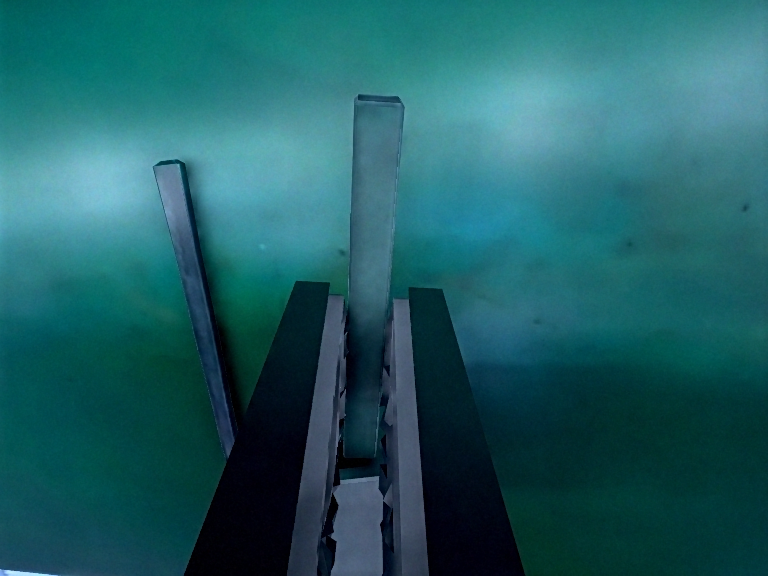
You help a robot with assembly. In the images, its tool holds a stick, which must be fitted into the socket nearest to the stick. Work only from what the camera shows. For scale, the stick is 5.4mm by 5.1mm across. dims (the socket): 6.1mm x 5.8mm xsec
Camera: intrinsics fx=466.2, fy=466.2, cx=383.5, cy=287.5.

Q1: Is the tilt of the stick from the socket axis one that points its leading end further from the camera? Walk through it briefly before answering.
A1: If it were straight, the stick would be seen about 56° from end-on
It's seen about 41° from end-on
Its back end leans 56 - 41 = 15° nearer to the camera, so its leading end points further from the camera
Answer: yes

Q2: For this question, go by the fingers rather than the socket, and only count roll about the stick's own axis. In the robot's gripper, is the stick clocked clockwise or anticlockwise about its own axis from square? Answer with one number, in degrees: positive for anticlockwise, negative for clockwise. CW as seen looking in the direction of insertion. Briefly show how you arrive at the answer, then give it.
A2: Across its leading end, its midline runs from (343, 445) to (375, 445)
Square in the fingers, that would run from (343, 445) to (375, 446)
So it's rolled about 2° anticlockwise
Answer: 2

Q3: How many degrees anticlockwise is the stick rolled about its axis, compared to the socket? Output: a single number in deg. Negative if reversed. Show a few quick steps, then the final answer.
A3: Across its leading end, its midline runs from (343, 445) to (375, 445)
Matched to the socket, that would run from (343, 445) to (375, 446)
So it's rolled about 2° anticlockwise
Answer: 2

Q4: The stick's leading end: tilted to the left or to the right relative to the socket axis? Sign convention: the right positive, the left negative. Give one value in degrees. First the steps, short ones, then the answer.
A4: Leading end at (359, 445)
50 mm back along its center line: (377, 117)
If it were straight, that would be at (309, 114)
The difference has a component of 57.9 px to the right
At about 8.44 px/mm, that's 57.9 / 8.44 = 6.9 mm
Its back end leans asin(6.9 / 50) = 8° that way, so its leading end points to the left
Answer: -8
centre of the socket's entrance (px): (348, 453)
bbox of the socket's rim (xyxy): [329, 440, 367, 467]
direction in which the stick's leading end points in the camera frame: [-0.06, 0.86, 0.50]
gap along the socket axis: 1.1 mm
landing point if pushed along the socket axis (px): (360, 451)
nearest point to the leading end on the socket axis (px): (347, 447)
